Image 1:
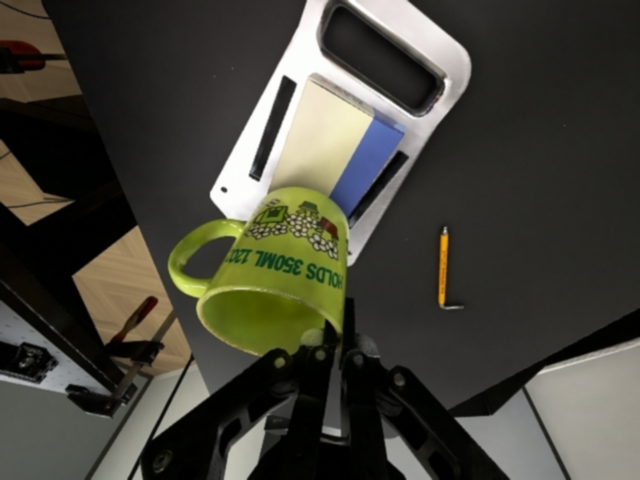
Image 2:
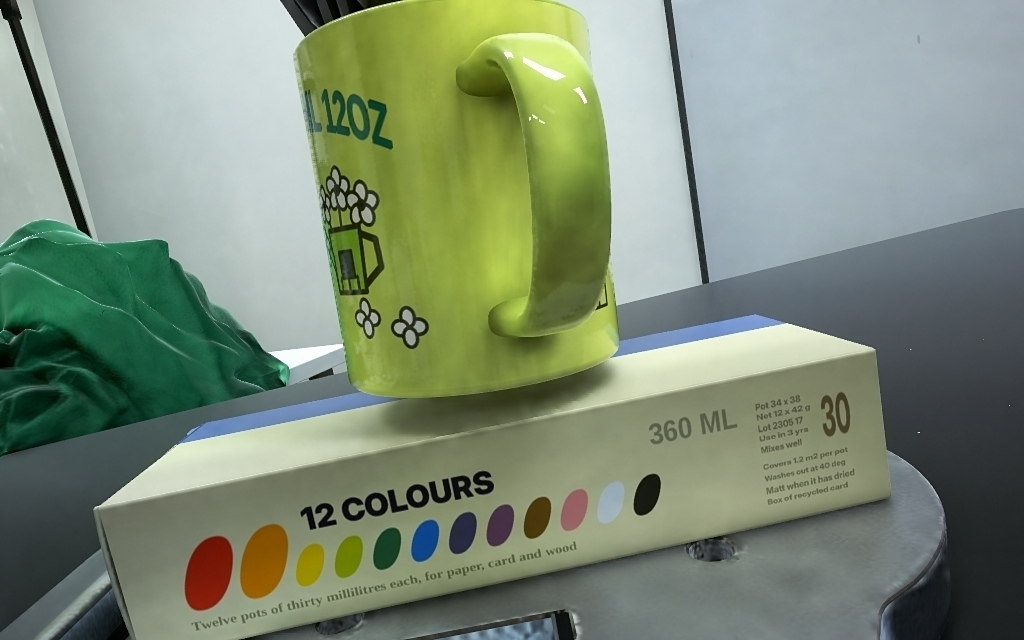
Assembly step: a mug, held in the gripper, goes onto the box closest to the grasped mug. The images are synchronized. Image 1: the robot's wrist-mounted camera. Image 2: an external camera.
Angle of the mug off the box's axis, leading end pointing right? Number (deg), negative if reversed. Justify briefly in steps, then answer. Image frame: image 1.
Leading end at [301, 228]
50 mm back along its center line: [288, 271]
If it were straight, that would be at [287, 268]
The difference has a component of 1.1 px right
At about 1.38 px/mm, that's 1.1 / 1.38 = 0.8 mm
Its back end leans asin(0.8 / 50) = 1° that way, so its leading end points left
Final answer: -1
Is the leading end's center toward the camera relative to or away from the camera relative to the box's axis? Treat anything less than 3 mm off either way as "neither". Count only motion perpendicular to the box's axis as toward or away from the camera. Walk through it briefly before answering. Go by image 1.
Image 1: leading end at [301, 228], box at [300, 221]
Image 2: leading end at [486, 363], box at [489, 391]
Let g be the gap along the axis, d the offset away from image 1's camera, and s the offset to the right in image 1
s ≈ 3.2 mm
In image 1 it looks 5.8 mm out along the axis: 0.59 g + 0.8 d - 0.01 s = 5.8
In image 2 it looks 8.9 mm out along the axis: 0.97 g + 0.03 d + 0.25 s = 8.9
Solving: g = 8.3 mm, d = 1.2 mm
Final answer: neither
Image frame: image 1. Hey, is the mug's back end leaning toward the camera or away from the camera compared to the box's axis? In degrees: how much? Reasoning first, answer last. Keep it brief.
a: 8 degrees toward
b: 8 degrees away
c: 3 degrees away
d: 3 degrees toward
Leading end at [301, 228]
50 mm back along its center line: [288, 271]
If it were straight, that would be at [287, 268]
The difference has a component of 2.5 px away from the camera
At about 0.92 px/mm, that's 2.5 / 0.92 = 2.7 mm
Its back end leans asin(2.7 / 50) = 3° that way, so its leading end points toward the camera
Final answer: c
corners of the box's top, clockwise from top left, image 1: [308, 73], [407, 131], [295, 294], [238, 272]
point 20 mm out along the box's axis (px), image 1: [295, 234]
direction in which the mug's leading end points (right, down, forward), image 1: [0.14, -0.67, 0.73]
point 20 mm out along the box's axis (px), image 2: [477, 329]
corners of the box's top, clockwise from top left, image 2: [85, 510], [197, 423], [755, 313], [879, 347]
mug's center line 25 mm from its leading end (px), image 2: [475, 284]
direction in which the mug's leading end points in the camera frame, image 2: [0.13, 0.98, 0.13]
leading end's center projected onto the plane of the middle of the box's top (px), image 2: [490, 388]
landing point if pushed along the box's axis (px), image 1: [303, 223]
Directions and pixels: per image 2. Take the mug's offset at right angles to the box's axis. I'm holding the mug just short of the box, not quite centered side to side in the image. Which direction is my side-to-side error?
Rightward.
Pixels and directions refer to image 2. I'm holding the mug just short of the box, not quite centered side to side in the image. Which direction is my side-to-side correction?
Leftward.
